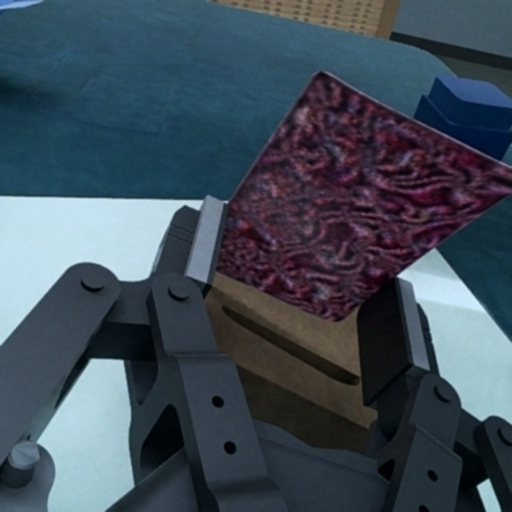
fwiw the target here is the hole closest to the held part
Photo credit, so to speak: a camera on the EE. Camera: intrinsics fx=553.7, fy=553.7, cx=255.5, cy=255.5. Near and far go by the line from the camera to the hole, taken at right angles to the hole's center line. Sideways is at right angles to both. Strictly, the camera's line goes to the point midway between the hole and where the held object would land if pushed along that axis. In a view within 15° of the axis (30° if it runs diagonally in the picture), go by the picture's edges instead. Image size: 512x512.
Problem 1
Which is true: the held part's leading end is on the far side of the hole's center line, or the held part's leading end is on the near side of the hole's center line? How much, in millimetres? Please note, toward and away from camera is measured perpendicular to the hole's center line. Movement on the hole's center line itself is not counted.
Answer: 1.7 mm to the near side

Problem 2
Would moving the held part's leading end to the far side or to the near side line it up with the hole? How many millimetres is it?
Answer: 1.7 mm to the far side

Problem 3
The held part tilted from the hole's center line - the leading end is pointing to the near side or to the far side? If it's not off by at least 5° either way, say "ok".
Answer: Far side

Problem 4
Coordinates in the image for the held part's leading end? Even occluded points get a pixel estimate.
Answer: (268, 293)

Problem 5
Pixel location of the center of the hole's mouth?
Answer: (293, 350)

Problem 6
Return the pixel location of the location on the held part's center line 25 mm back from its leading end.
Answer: (301, 260)

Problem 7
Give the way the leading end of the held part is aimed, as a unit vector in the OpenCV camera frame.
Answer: [-0.39, 0.46, 0.80]

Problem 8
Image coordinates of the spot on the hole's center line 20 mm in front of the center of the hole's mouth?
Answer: (330, 325)

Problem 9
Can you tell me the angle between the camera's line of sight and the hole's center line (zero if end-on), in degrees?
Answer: 46

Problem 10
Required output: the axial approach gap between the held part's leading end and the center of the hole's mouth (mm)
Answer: 8.0

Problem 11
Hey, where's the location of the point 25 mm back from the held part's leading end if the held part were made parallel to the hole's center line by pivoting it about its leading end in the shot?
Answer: (313, 255)

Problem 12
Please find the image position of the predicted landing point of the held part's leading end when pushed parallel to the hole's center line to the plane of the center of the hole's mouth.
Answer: (255, 304)

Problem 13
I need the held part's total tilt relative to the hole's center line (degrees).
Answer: 13

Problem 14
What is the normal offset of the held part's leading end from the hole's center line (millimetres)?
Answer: 20.9
